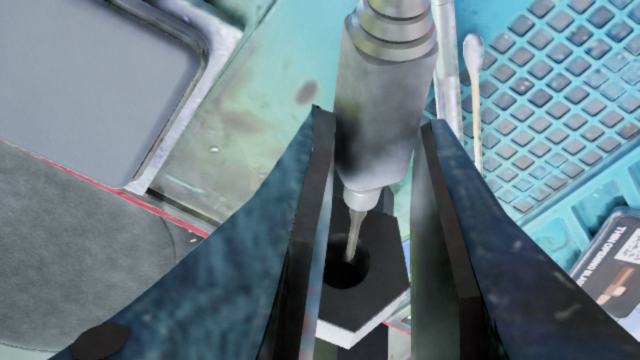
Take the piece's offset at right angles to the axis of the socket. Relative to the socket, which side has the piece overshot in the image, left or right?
Right
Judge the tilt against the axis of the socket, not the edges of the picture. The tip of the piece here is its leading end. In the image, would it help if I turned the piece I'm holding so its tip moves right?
Yes
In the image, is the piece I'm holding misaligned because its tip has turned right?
No
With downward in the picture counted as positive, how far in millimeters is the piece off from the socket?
+0.8 mm
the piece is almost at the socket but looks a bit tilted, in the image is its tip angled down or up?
its tip is angled down.
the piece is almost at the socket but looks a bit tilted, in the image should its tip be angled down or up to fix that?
its tip should be angled up.
